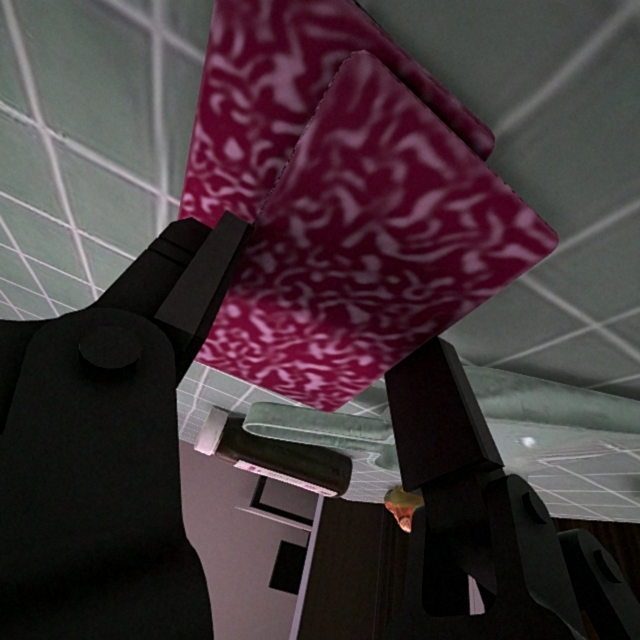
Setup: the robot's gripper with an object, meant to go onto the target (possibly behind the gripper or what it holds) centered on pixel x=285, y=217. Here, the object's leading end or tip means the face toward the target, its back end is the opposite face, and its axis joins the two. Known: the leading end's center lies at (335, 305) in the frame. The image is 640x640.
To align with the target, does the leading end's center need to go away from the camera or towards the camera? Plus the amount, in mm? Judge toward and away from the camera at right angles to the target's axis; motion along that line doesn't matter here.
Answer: towards, 5.6 mm

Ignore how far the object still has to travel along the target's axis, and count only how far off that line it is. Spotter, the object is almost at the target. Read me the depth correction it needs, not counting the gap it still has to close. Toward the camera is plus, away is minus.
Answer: +5.6 mm

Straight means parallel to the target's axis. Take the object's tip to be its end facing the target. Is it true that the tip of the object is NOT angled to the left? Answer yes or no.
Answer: no

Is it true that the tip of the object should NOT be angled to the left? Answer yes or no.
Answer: yes

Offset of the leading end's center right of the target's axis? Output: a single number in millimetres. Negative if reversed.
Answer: 21.6

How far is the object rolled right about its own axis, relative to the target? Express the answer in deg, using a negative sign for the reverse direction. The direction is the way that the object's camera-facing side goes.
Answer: 1

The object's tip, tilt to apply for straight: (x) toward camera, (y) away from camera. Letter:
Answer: x

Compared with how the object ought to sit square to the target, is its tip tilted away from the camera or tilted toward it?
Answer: Away from the camera

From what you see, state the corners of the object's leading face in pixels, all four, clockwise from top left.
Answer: (354, 37), (560, 237), (327, 410), (182, 351)

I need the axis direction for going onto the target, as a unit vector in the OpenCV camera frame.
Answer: [0.25, -0.78, 0.57]

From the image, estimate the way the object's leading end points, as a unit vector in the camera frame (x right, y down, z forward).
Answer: [0.04, -0.67, 0.74]

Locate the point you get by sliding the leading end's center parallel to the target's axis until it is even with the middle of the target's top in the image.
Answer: (348, 260)
